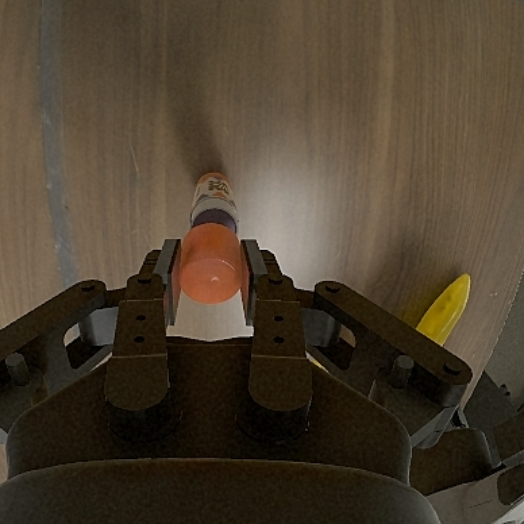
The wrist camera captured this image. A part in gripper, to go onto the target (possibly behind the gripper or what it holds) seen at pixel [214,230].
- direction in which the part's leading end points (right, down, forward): [0.02, -0.55, 0.83]
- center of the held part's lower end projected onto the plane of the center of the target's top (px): (211, 236)

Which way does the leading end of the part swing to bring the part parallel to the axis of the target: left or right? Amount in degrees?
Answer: 0°

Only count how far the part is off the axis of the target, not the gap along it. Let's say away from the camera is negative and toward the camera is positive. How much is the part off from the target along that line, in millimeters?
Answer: -3.1 mm

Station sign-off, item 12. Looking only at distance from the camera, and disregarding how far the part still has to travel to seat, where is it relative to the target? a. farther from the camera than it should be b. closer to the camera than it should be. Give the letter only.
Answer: a

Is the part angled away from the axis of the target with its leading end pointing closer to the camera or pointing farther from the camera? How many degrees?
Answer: 12° closer

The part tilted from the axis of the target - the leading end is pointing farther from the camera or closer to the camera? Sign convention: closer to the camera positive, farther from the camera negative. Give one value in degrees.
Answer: 12
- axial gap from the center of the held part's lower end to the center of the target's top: 16.5 mm
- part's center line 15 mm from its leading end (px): (210, 267)
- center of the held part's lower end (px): (211, 248)
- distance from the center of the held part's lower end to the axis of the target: 3.5 mm
